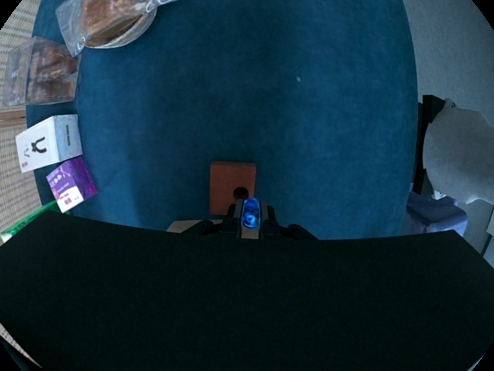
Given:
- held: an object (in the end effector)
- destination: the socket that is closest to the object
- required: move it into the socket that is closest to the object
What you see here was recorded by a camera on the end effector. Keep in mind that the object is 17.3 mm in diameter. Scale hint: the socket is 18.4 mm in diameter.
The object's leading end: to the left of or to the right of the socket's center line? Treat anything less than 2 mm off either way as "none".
Right

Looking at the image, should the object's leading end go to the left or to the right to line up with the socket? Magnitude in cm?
Left, 1.08 cm

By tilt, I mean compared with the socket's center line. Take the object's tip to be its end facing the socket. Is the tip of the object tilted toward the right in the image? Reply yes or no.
yes
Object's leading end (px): (251, 204)
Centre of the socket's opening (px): (240, 194)
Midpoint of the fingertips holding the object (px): (251, 211)
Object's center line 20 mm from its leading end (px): (251, 212)
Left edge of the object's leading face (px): (243, 205)
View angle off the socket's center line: 21°
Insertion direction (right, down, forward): [-0.04, -0.31, 0.95]
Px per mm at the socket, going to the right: 0.9
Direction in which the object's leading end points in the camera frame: [0.04, -0.25, 0.97]
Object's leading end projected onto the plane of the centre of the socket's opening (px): (250, 196)
